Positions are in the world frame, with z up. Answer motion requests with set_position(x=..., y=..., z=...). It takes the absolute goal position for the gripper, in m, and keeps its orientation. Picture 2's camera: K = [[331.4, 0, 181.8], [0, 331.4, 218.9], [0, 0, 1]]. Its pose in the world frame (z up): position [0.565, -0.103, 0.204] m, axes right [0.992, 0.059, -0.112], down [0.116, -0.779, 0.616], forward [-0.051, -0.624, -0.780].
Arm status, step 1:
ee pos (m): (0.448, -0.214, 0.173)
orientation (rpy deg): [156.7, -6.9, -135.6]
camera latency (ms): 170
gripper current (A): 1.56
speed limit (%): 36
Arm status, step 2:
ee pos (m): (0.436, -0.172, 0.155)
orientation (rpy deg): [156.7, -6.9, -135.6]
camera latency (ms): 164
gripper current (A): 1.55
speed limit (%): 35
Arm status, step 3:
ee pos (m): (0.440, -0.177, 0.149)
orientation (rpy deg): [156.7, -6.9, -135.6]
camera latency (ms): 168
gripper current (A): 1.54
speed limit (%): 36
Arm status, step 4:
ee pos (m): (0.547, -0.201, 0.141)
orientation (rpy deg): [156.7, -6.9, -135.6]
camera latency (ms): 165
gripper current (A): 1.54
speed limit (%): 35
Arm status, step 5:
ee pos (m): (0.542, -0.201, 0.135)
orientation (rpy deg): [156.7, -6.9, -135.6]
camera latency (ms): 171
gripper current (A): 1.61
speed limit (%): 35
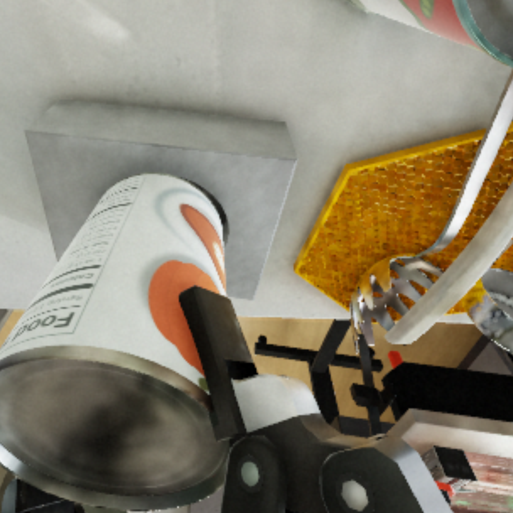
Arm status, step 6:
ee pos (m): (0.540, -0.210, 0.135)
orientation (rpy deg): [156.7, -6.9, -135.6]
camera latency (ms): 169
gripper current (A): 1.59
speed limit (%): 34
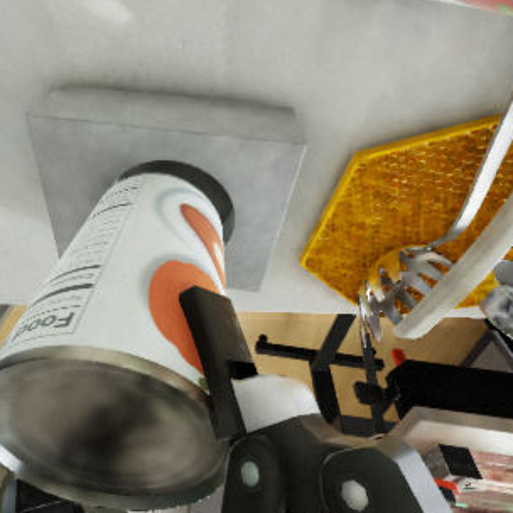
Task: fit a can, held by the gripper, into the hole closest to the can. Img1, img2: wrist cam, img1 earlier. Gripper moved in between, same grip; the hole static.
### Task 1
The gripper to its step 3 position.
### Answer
set_position(x=0.440, y=-0.177, z=0.149)
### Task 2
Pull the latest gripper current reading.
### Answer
1.59 A
